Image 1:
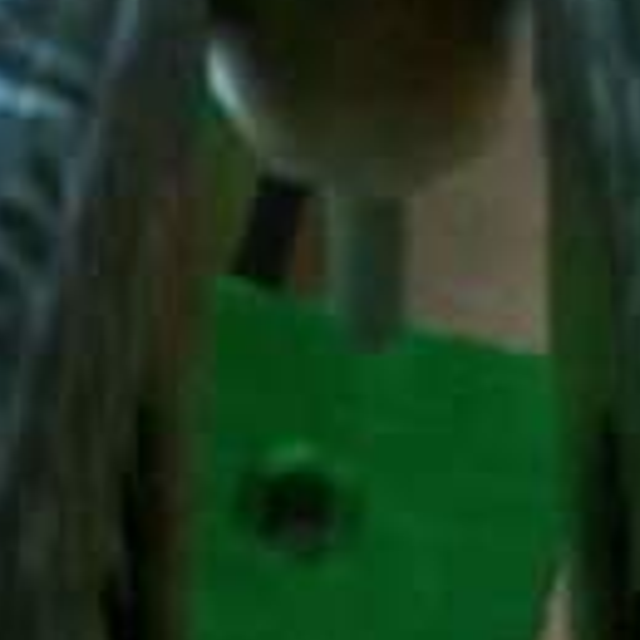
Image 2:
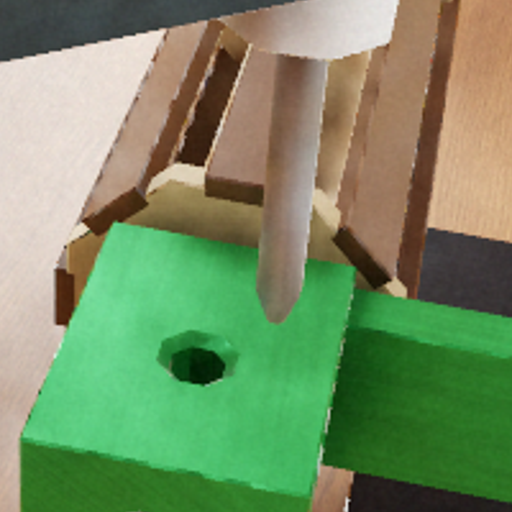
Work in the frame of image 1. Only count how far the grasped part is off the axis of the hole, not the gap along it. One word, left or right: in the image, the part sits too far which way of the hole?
right
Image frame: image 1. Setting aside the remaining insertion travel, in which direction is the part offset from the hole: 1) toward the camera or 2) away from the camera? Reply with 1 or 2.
2
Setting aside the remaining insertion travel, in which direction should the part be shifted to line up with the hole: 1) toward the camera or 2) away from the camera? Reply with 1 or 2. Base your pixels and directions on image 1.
1
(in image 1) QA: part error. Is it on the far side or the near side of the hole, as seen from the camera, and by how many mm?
Far side, 6.5 mm
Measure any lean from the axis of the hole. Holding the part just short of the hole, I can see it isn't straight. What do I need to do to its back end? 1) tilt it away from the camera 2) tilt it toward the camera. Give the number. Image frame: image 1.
1
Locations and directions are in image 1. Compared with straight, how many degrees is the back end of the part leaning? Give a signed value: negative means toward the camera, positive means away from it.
-2°
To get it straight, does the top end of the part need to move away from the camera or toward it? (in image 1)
Away
